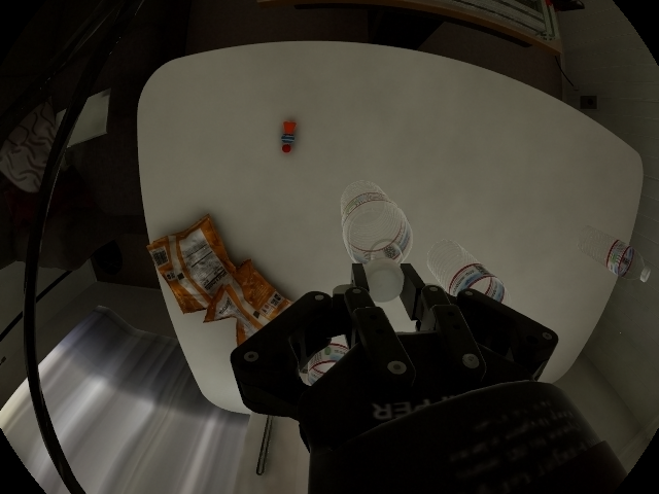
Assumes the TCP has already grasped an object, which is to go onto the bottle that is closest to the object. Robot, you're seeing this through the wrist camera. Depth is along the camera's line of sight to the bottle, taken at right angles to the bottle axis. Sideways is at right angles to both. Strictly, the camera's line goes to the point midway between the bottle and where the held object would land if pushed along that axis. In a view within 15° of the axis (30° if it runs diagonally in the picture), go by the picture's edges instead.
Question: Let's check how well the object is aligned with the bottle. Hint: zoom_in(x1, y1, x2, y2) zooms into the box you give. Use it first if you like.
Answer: zoom_in(330, 230, 440, 340)
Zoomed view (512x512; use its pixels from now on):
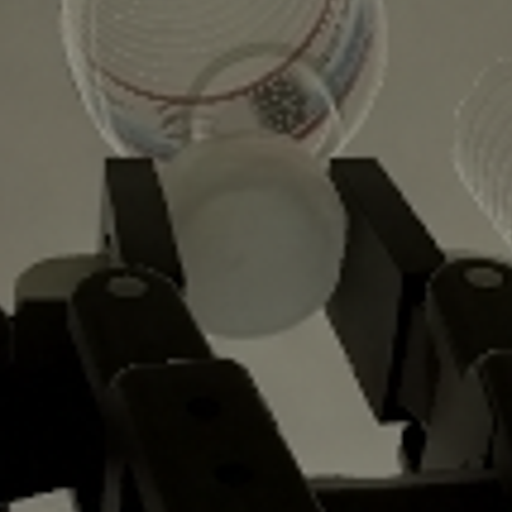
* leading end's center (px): (238, 220)
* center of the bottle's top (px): (275, 149)
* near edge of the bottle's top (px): (250, 89)
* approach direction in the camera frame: [0.00, -0.38, 0.93]
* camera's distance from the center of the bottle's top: 18.9 cm
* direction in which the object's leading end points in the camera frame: [0.01, -0.33, 0.94]
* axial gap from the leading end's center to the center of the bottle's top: 1.85 cm
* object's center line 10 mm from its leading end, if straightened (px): (251, 256)
